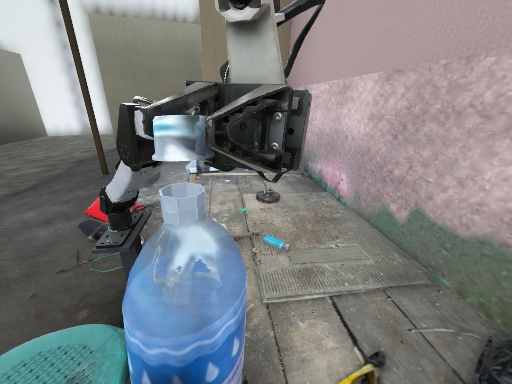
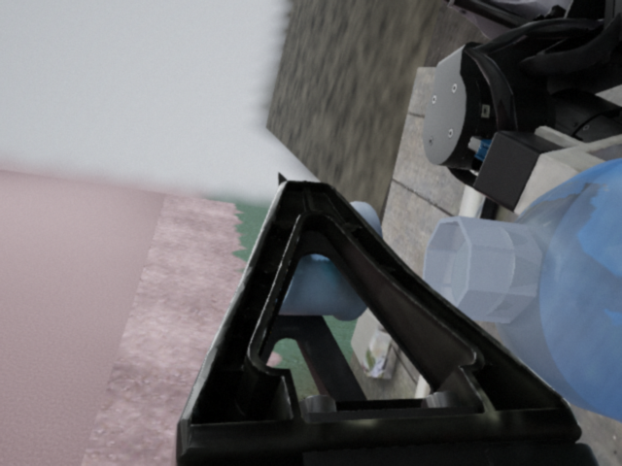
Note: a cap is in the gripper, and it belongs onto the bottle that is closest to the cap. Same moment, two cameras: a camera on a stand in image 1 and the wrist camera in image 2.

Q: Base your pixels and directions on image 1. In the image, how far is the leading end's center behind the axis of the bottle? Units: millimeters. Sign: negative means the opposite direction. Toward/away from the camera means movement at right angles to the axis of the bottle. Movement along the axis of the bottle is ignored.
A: -9.1
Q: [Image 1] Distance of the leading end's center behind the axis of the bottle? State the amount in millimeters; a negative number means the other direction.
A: -9.1
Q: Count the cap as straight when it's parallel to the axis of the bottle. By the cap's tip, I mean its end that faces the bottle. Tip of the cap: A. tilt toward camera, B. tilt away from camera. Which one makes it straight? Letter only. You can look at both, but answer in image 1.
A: B
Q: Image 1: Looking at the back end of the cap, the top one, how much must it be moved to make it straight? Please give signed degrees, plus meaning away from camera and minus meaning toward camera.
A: -8°
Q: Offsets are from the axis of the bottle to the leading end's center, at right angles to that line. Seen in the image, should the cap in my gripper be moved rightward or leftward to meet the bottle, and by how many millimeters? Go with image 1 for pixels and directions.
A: Leftward, 3.2 mm
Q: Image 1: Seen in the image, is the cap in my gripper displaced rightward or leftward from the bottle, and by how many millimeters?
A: Rightward, 3.2 mm
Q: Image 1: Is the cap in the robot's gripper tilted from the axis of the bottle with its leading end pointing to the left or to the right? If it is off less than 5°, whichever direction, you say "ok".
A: ok
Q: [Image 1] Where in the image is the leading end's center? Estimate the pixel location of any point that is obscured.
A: (184, 157)
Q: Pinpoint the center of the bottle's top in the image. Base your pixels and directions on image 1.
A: (182, 189)
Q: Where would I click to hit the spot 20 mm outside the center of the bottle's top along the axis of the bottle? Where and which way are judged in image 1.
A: (179, 158)
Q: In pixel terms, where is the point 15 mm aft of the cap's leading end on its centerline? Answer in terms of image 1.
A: (181, 129)
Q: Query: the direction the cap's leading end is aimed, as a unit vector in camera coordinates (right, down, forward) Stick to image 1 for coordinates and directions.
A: [0.02, 0.96, 0.27]
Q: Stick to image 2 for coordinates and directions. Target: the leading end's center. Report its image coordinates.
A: (352, 261)
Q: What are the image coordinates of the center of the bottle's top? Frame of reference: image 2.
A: (444, 265)
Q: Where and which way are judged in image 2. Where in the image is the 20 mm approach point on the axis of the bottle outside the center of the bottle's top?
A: (374, 256)
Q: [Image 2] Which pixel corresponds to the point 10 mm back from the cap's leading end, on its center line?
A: (318, 256)
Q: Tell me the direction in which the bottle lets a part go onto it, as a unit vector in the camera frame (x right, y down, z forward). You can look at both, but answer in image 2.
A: [0.97, 0.13, 0.22]
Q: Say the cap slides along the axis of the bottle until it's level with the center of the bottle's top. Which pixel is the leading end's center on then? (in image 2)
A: (428, 270)
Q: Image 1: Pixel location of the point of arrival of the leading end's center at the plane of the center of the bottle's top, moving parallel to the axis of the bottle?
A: (188, 194)
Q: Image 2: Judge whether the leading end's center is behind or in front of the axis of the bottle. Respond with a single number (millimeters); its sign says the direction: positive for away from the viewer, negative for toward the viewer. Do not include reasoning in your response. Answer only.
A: +9.4
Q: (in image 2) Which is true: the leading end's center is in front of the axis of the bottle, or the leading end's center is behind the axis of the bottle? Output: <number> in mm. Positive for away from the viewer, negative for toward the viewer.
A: +9.4
